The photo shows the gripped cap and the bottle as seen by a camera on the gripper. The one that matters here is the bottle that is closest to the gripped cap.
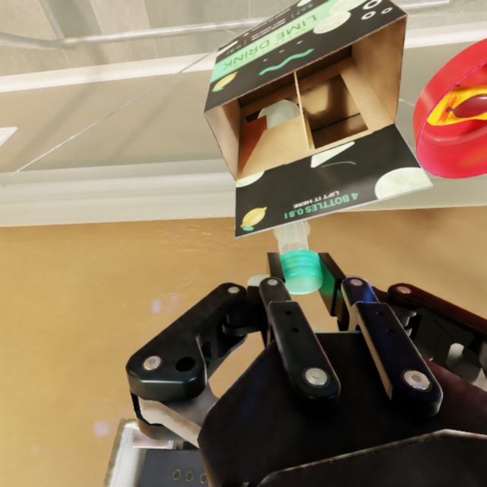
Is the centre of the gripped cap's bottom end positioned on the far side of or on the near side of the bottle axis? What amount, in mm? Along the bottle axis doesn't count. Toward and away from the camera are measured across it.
7 mm to the near side

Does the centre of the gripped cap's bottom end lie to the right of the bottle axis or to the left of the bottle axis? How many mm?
2 mm right

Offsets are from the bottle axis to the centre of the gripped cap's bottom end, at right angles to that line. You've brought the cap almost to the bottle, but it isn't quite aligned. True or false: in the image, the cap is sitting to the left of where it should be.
False

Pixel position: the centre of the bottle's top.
(293, 249)

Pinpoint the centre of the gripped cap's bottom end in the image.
(297, 260)

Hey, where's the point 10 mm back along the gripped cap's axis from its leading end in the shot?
(299, 274)

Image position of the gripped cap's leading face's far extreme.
(298, 271)

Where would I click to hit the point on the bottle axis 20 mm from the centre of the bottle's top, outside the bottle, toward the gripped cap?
(296, 275)

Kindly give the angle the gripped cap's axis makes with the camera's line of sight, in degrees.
56.7

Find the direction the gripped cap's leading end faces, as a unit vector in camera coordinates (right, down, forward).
[0.00, -0.79, 0.61]

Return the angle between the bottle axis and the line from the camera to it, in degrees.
54.5

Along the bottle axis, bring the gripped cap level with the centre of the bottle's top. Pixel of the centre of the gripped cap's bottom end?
(295, 242)
